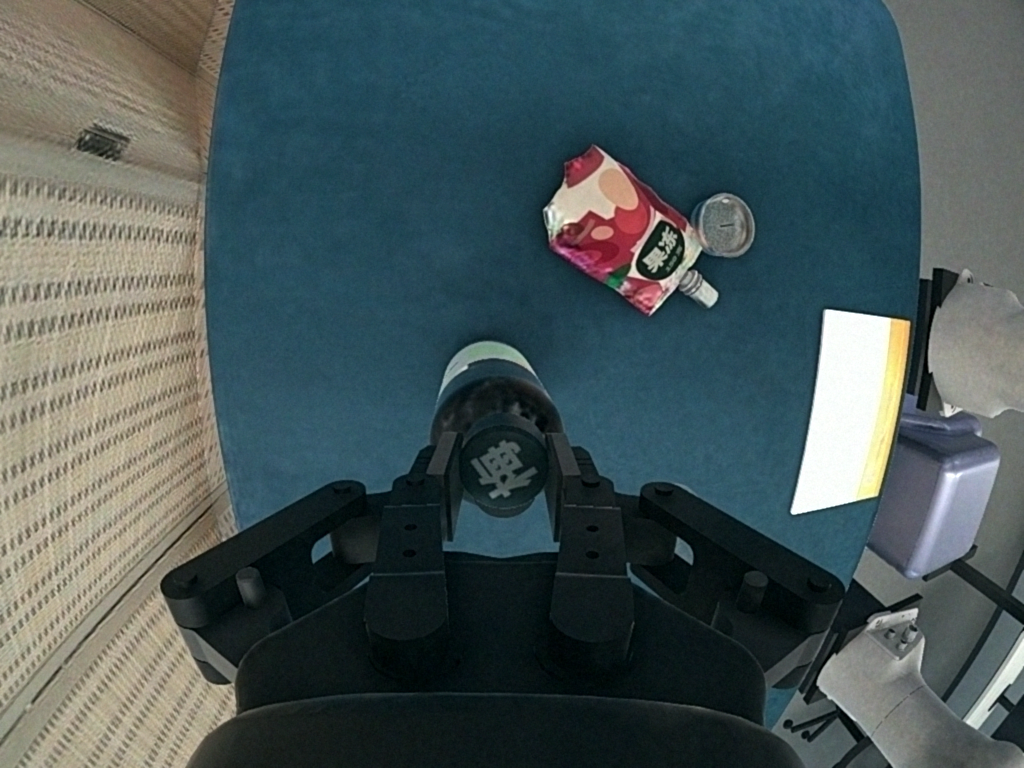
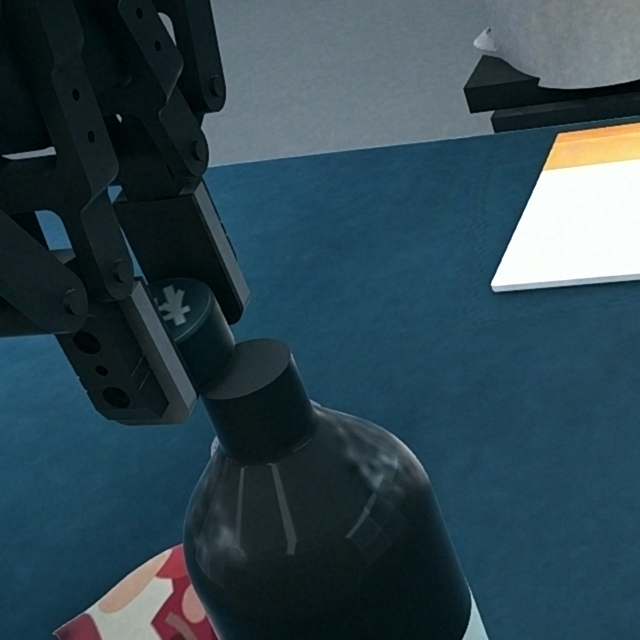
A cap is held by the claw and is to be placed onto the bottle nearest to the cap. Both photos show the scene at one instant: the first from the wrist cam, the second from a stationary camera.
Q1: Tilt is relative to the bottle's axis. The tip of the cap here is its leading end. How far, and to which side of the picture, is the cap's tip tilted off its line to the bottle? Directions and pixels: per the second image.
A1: 1.9° to the right

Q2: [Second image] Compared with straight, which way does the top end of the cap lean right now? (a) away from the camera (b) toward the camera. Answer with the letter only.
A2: b

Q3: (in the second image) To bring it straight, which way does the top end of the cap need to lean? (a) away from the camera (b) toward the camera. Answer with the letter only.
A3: a

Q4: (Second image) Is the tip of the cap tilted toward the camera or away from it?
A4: away

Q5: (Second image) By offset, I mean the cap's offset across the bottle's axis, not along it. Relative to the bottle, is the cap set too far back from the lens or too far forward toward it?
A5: Too far back from the lens, 9.2 mm.

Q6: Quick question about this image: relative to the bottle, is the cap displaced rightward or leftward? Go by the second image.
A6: It's displaced leftward.
